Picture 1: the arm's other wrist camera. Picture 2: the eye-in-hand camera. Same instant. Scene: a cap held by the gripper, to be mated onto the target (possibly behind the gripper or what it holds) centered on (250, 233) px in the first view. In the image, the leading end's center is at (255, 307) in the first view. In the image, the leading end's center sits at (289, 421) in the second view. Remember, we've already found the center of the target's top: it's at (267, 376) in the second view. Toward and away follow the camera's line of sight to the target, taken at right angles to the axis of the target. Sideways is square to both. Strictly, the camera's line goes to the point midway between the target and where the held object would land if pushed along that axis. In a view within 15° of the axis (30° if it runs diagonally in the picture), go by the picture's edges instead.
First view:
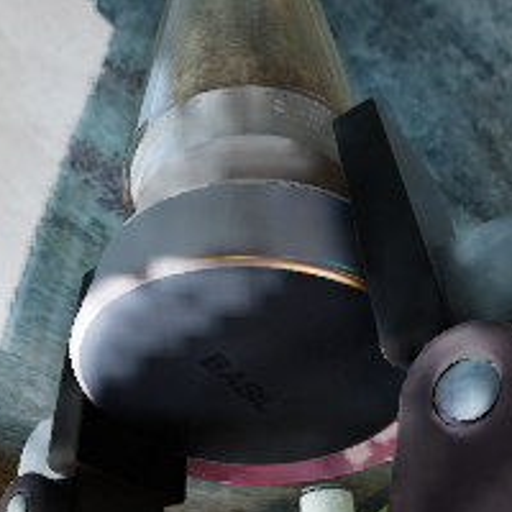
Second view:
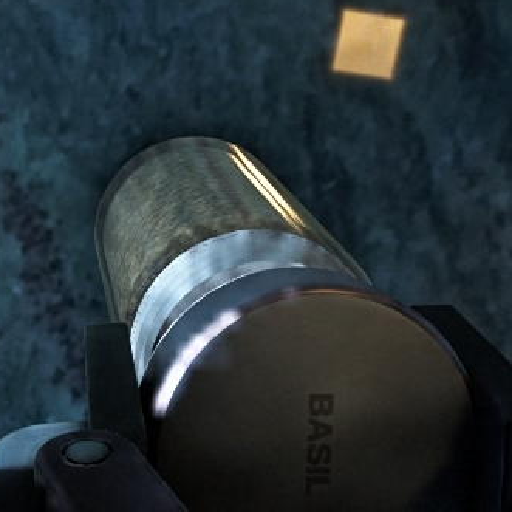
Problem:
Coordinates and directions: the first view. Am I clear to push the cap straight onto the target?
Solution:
Not yet. Swing the cap's back end 2° right and 6° farther from the camera, pivoting on its leading end. Then push it straight on.
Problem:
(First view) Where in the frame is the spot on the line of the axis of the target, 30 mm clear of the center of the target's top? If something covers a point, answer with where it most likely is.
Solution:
(254, 405)
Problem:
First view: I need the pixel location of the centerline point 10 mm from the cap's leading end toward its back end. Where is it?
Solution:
(254, 363)
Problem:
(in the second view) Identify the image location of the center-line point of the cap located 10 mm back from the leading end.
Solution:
(308, 448)
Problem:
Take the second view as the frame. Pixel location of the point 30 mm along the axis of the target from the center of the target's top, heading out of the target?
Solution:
(315, 474)
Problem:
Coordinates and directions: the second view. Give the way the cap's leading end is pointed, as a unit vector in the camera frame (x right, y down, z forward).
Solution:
[-0.09, -0.09, 0.99]
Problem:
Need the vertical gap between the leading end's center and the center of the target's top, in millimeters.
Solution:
14.3 mm
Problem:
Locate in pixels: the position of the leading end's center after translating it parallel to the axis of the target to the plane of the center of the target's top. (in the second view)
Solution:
(268, 379)
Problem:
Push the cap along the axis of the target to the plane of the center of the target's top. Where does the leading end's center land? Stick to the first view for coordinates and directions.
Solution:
(253, 234)
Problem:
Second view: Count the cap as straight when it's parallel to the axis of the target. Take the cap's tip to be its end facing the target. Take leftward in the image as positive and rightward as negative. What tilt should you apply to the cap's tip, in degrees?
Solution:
-4°
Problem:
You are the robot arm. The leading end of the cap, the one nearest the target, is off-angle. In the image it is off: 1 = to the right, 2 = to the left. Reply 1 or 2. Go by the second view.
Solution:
2
